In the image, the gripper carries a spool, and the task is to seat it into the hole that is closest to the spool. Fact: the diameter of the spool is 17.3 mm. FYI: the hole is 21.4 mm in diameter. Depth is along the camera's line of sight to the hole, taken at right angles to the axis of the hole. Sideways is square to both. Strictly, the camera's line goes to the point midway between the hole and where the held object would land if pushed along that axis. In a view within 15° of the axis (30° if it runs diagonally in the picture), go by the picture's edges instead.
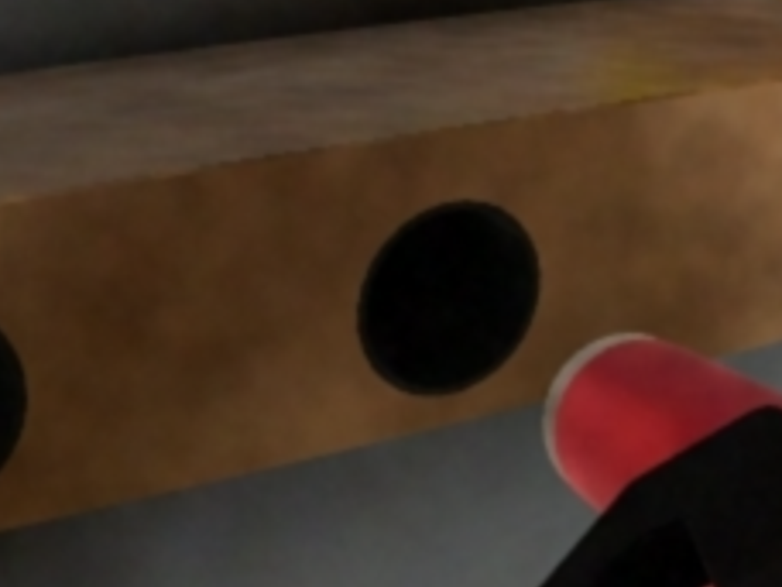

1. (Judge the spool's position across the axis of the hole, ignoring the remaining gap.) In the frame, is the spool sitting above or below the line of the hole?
Above

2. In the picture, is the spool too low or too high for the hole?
It's too high in the picture.

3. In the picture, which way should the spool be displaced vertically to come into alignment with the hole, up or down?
Down

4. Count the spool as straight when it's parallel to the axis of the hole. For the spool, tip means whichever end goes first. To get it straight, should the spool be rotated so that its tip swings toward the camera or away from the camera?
Toward the camera

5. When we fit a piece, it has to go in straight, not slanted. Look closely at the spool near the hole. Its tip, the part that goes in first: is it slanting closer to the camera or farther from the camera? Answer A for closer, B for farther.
B
